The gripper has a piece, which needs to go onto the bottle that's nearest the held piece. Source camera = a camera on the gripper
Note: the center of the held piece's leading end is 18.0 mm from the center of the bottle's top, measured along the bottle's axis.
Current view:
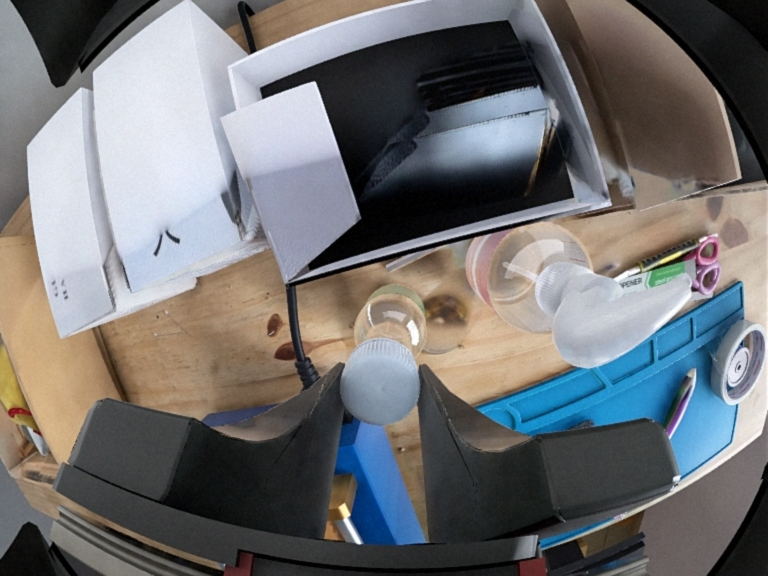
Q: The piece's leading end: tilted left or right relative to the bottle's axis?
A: left

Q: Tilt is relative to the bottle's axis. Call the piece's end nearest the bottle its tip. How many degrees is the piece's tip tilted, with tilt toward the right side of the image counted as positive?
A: -2°

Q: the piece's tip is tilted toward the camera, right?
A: no

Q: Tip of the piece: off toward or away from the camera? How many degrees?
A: Away, 5°
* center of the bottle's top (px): (384, 357)
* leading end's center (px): (381, 372)
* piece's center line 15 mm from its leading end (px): (380, 384)
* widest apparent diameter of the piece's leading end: 71 px
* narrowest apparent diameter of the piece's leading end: 66 px
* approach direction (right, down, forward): [0.08, -0.17, 0.98]
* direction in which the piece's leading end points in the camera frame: [0.02, -0.09, 1.00]
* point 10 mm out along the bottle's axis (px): (382, 365)
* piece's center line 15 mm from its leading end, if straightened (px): (378, 386)
